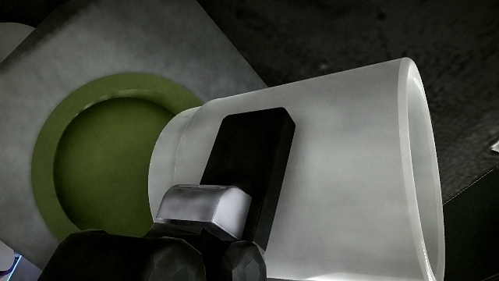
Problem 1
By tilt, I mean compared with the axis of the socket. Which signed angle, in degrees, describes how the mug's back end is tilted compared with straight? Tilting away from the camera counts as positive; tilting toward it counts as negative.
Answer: +27°

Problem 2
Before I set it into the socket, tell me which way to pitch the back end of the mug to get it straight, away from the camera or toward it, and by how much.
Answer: Toward the camera by 27°

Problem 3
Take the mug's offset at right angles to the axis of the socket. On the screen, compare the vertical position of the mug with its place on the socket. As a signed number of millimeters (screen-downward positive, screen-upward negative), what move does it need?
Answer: -7 mm

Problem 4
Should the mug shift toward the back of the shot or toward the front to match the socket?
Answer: Toward the front

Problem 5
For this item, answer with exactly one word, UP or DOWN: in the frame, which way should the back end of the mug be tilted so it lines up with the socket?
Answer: DOWN

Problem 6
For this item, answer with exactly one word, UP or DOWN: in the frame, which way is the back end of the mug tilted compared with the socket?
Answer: UP

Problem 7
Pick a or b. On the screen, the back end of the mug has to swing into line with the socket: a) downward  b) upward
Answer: a
